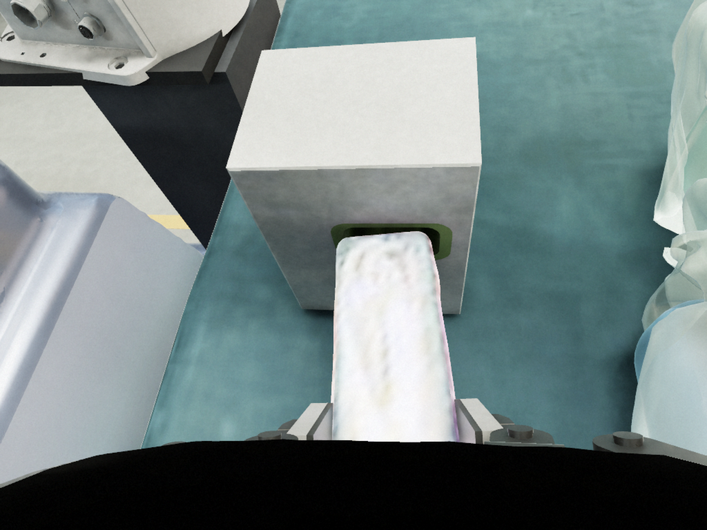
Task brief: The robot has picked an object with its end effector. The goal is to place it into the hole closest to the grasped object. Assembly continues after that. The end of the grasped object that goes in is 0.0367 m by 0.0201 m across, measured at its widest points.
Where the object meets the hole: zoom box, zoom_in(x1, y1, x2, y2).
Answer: zoom_in(230, 210, 540, 520)
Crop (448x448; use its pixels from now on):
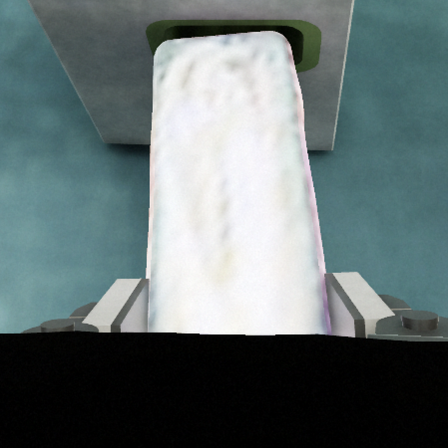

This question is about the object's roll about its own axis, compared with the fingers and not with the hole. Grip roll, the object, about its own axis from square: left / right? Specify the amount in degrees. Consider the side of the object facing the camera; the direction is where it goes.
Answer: 1° left

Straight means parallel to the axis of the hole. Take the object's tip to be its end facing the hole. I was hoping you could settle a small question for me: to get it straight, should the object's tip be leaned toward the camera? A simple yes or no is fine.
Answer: Yes

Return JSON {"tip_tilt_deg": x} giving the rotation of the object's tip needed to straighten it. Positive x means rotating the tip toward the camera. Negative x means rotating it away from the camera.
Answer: {"tip_tilt_deg": 5}

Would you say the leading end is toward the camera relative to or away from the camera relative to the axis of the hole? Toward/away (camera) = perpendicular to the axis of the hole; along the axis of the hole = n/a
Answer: Toward

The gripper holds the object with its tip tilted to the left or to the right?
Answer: The tip is tilted to the left.

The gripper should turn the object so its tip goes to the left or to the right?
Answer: So the tip goes to the right.

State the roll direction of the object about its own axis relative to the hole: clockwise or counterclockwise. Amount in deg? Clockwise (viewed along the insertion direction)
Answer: 1° clockwise
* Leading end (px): (223, 50)
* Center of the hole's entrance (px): (233, 47)
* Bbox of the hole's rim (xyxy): [159, 25, 304, 68]
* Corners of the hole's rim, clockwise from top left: (159, 25), (304, 25), (302, 68), (171, 66)
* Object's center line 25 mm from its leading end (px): (227, 131)
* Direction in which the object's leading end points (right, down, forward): [-0.01, -0.82, 0.57]
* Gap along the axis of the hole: 4.5 mm
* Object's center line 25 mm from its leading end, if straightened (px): (216, 135)
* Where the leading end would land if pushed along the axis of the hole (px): (224, 35)
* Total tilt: 8°
